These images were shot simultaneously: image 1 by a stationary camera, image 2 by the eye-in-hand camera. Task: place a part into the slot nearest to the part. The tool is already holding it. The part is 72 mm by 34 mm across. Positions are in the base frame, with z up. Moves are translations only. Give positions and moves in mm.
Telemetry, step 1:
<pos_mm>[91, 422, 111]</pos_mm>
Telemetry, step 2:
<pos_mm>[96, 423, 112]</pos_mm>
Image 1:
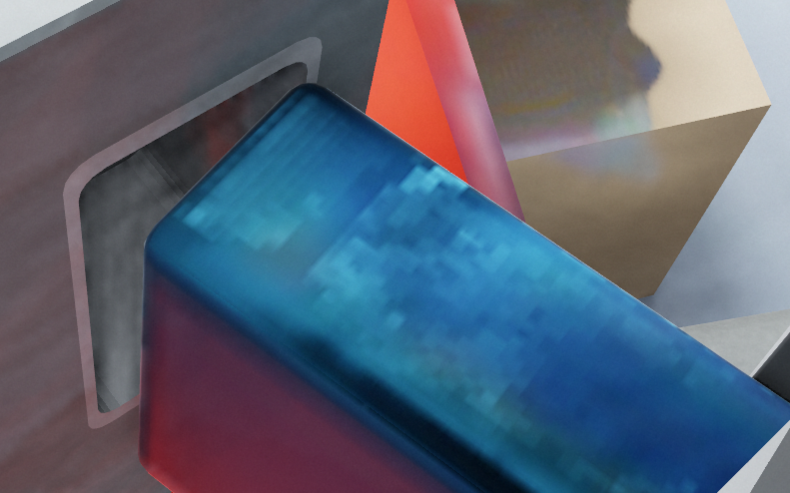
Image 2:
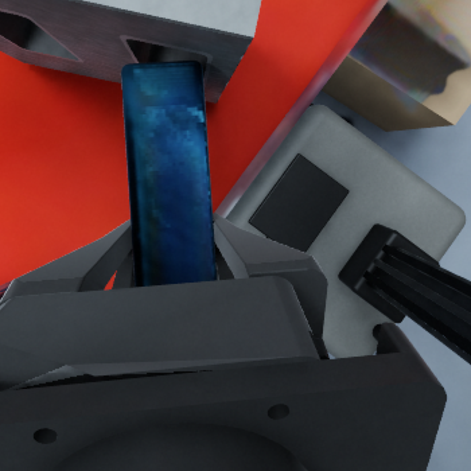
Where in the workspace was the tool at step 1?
[91, 422, 111]
